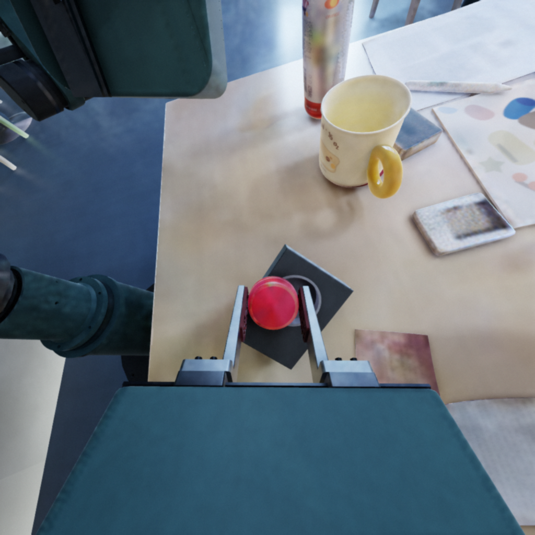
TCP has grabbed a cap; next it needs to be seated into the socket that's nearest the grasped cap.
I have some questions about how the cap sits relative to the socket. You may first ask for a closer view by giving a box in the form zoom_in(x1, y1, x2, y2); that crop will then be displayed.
zoom_in(200, 240, 380, 420)
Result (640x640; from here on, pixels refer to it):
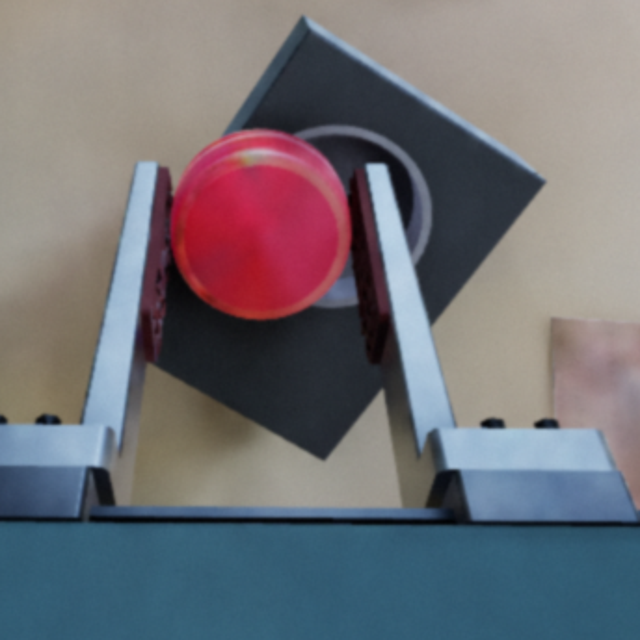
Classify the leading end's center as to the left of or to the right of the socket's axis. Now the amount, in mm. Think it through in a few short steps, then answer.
Leading end at (259, 212), socket at (333, 219)
Gap along the axis ≈ 1.0 mm
Pushed straight in, it lands at (259, 210)
Its miss has a component of 71.7 px to the left
Scale that way ≈ 4.18 px/mm
Offset = 71.7 / 4.18 = 17.2 mm
Answer: Left, 17.2 mm
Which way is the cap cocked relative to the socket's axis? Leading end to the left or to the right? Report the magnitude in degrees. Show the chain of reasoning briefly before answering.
Leading end at (259, 212)
10 mm back along its center line: (260, 227)
If it were straight, that would be at (260, 229)
The difference has a component of 0.6 px to the right
At about 4.44 px/mm, that's 0.6 / 4.44 = 0.1 mm
Its back end leans asin(0.1 / 10) = 1° that way, so its leading end points to the left
Answer: Left, 1°
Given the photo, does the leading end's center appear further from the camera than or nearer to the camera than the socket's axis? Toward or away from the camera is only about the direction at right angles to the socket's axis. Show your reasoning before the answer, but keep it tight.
Leading end at (259, 212), socket at (333, 219)
Gap along the axis ≈ 1.0 mm
Pushed straight in, it lands at (259, 210)
Its miss has a component of 19.4 px nearer to the camera
Scale that way ≈ 3.88 px/mm
Offset = 19.4 / 3.88 = 5.0 mm
Answer: Nearer
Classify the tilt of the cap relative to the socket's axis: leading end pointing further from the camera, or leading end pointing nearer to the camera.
Further
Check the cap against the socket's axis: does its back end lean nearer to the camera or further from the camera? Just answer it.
Nearer
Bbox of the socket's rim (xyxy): [244, 134, 422, 299]
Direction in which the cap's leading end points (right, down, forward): [0.01, -0.19, 0.98]
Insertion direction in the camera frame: [0.01, -0.24, 0.97]
